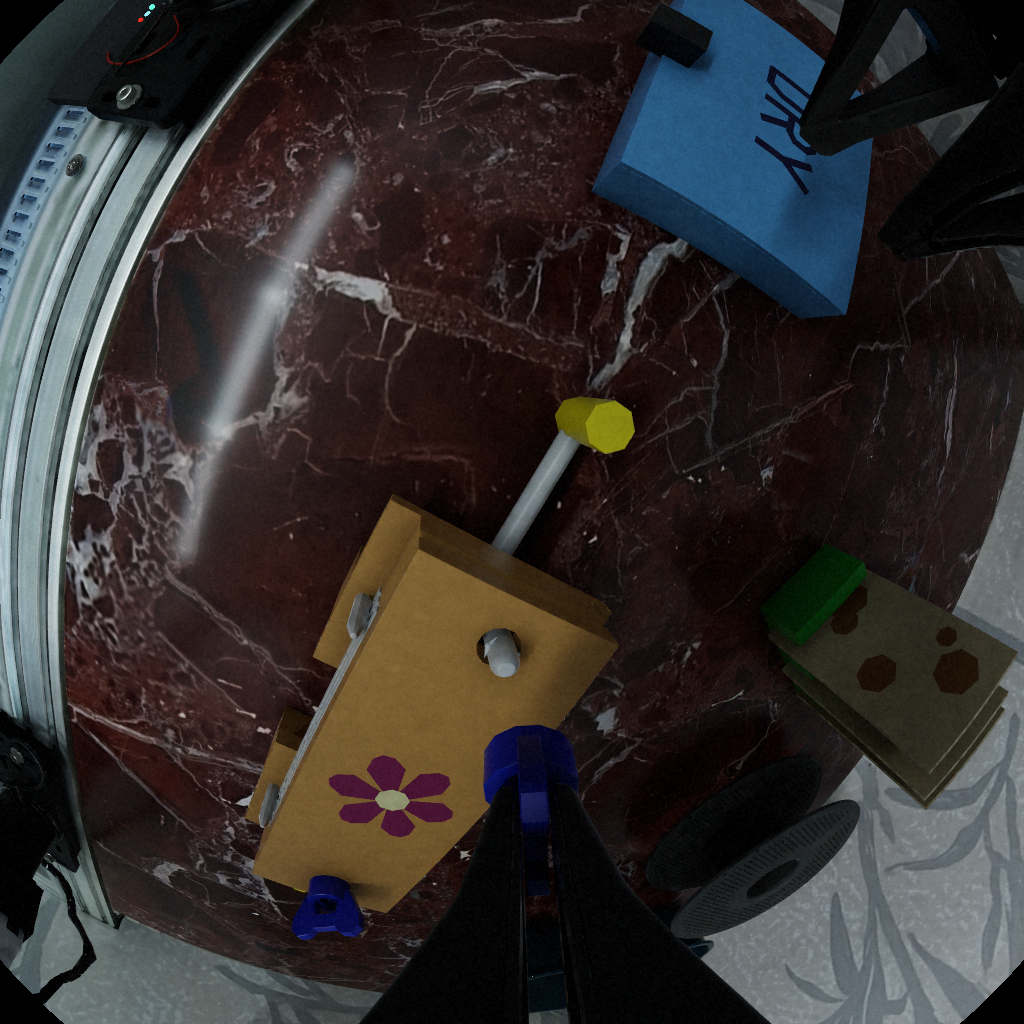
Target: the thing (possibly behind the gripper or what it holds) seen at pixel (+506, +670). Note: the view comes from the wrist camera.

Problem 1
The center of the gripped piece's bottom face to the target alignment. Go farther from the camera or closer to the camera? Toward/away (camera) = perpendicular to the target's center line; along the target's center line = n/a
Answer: closer
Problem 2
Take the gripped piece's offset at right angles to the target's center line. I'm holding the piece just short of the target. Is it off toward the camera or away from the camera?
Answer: It's off away from the camera.
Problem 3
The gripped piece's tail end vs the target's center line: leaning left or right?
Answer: left
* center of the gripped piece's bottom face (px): (528, 754)
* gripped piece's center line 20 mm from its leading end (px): (533, 818)
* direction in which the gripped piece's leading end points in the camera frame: [-0.02, -0.28, 0.96]
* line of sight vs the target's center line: 36°
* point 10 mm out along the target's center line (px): (512, 690)
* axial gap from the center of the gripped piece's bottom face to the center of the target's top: 3.21 cm
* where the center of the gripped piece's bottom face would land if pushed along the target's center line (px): (507, 680)
